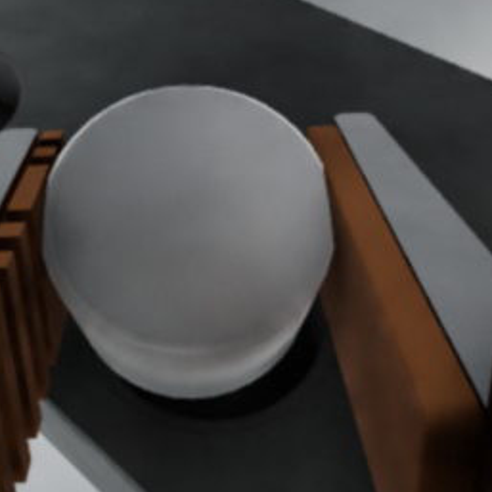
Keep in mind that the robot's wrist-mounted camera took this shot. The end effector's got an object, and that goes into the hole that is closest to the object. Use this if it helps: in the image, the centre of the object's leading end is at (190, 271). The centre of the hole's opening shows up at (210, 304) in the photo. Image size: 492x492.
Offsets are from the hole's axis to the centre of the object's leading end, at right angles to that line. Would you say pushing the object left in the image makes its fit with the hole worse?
Yes
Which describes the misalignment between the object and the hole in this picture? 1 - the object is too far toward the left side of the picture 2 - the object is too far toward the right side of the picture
1
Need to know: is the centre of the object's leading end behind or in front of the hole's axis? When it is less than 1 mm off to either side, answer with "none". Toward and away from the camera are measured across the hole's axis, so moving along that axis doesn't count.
none
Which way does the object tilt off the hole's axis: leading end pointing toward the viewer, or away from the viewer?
Away
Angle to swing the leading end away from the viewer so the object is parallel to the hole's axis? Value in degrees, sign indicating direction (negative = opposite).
-14.4
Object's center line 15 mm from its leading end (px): (187, 219)
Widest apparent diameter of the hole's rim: 229 px
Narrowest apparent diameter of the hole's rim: 206 px
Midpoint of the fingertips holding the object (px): (188, 189)
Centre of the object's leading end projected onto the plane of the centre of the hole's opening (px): (192, 309)
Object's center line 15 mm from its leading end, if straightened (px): (186, 184)
